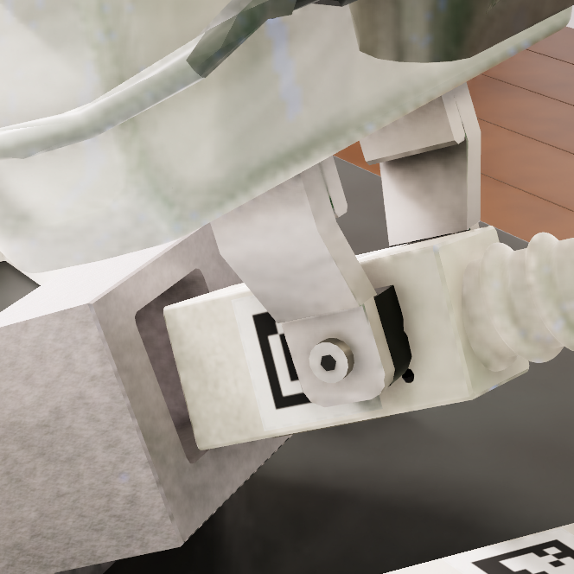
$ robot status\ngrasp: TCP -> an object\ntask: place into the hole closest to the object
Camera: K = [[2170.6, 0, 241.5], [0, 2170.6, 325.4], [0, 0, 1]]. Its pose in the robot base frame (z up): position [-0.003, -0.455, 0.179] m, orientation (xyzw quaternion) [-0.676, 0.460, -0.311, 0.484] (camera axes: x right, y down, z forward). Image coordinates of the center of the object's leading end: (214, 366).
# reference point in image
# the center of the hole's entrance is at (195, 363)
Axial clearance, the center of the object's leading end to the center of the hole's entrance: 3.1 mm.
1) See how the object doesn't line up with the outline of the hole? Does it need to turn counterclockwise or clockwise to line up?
counterclockwise
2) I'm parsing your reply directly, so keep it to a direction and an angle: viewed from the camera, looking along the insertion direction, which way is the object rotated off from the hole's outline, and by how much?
clockwise 10°
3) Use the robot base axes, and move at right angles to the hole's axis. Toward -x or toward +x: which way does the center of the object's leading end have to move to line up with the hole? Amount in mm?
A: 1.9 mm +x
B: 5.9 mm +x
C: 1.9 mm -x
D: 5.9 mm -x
C
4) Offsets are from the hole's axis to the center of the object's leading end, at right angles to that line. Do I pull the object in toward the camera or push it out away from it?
Pull it in toward the camera, 2.3 mm.
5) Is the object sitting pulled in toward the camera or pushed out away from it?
Pushed out away from the camera, 2.3 mm.
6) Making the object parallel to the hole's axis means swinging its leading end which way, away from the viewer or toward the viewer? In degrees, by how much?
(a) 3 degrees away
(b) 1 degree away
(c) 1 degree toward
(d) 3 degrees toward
d
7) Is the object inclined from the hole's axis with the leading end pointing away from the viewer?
Yes
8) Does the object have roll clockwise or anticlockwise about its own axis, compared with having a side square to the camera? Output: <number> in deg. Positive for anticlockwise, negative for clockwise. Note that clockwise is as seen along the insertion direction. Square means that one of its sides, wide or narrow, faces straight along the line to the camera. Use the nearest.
5
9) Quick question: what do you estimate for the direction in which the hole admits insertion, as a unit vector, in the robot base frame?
[0.00, 0.94, -0.34]
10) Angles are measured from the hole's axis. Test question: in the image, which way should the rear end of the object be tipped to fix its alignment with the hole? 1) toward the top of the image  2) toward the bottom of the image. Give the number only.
1
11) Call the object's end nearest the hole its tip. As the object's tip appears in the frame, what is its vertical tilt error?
Tip tilted up
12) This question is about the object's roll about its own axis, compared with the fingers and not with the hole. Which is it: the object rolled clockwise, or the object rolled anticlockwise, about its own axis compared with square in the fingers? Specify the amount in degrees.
Clockwise, 8 degrees
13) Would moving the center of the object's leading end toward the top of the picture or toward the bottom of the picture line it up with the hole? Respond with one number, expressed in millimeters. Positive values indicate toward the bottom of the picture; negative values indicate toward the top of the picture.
-1.5
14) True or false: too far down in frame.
True
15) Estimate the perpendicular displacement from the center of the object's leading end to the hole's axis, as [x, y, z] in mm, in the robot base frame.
[-1.9, 0.7, 1.9]
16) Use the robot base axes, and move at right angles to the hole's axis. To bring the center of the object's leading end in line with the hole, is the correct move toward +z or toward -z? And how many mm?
+z, 1.9 mm
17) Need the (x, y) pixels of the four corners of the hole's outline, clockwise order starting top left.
(132, 314), (199, 265), (252, 409), (190, 467)
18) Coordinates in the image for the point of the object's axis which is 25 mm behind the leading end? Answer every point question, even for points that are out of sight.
(318, 344)
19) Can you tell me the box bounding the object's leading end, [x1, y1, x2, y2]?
[159, 285, 266, 451]
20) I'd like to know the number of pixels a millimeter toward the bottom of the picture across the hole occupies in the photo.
4.8
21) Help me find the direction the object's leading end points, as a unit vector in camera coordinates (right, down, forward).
[-0.84, 0.19, 0.51]
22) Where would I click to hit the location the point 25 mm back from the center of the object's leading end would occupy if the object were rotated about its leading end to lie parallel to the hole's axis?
(320, 340)
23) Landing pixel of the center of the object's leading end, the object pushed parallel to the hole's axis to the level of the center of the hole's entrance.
(201, 369)
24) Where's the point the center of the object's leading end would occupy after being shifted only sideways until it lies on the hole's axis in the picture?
(207, 360)
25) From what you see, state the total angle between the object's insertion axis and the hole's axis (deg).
3 degrees
